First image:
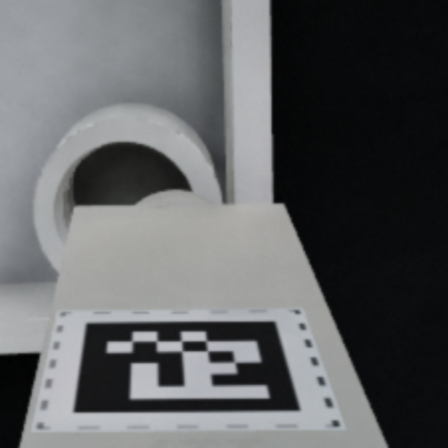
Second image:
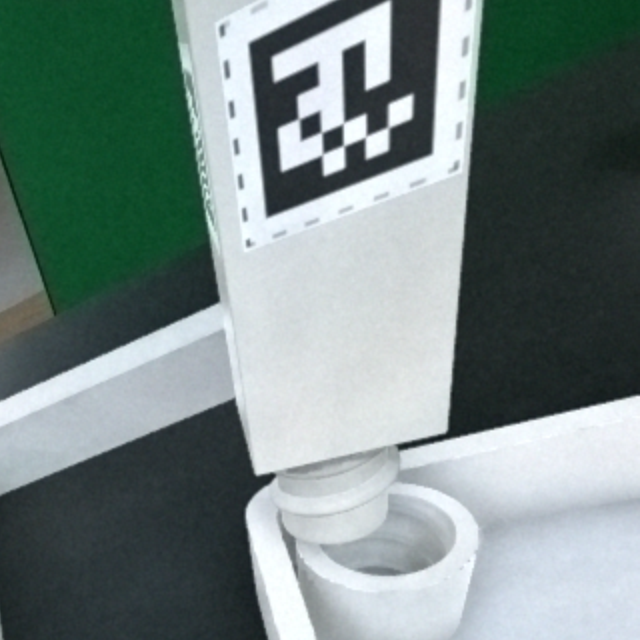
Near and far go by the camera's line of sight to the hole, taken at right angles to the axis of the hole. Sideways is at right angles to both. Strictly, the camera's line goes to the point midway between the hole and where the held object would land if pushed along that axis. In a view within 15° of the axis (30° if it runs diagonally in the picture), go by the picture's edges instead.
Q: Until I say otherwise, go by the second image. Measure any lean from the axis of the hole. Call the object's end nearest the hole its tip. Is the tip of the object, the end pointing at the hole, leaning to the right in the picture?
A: Yes
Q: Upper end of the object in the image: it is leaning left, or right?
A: left
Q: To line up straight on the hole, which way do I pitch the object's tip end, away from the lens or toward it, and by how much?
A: Away from the lens, 5°
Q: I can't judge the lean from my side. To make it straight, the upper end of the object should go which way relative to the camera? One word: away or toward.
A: toward
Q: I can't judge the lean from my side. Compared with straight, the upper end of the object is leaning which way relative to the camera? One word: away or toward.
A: away
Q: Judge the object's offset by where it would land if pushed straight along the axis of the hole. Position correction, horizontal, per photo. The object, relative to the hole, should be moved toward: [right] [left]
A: Right
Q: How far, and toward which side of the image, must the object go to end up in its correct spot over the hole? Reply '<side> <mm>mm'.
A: right 9.6mm
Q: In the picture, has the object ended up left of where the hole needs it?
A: Yes
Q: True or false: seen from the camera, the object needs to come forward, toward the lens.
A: True
